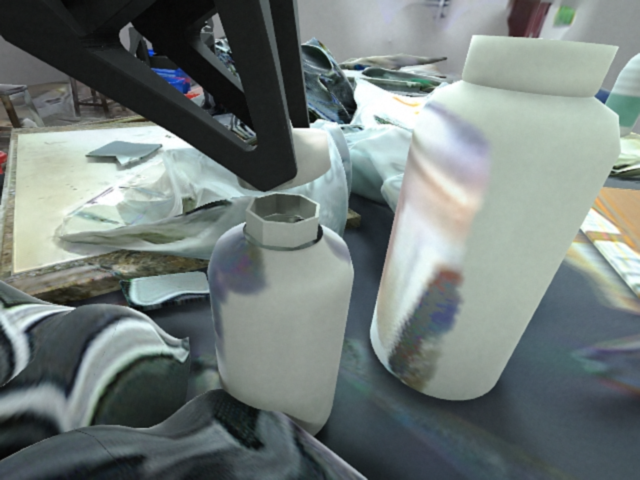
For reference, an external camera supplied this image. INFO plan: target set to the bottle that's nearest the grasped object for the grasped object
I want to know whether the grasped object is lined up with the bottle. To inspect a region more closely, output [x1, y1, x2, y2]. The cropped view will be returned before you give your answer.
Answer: [200, 90, 370, 260]
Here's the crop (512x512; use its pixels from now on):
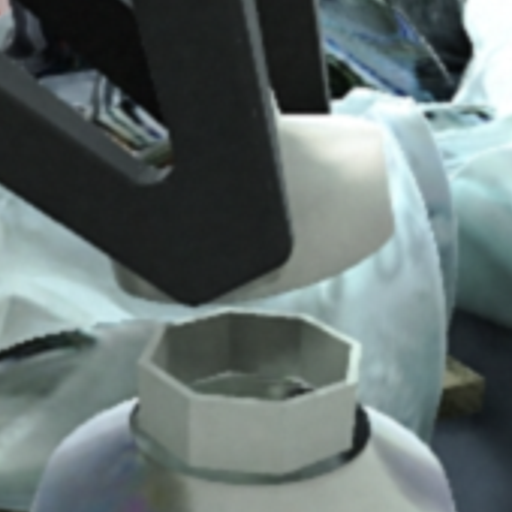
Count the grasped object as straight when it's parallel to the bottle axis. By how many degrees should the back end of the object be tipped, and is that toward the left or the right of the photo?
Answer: 13°, toward the right.
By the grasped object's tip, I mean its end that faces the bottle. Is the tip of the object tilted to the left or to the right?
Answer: The tip is tilted to the right.
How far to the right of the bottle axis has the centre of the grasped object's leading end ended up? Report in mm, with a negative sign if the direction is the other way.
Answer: 0
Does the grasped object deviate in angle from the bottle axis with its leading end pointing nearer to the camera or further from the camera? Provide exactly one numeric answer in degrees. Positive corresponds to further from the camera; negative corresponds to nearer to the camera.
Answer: -2
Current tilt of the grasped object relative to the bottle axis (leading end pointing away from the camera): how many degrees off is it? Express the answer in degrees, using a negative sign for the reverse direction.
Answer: -2
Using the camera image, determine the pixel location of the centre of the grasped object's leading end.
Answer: (256, 252)
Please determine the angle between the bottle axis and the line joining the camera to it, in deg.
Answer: 64°
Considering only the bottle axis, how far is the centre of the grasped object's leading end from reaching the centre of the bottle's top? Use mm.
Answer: 14 mm
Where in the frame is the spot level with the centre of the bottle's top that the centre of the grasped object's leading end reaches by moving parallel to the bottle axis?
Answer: (254, 350)
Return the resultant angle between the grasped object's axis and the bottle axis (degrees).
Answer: 13°
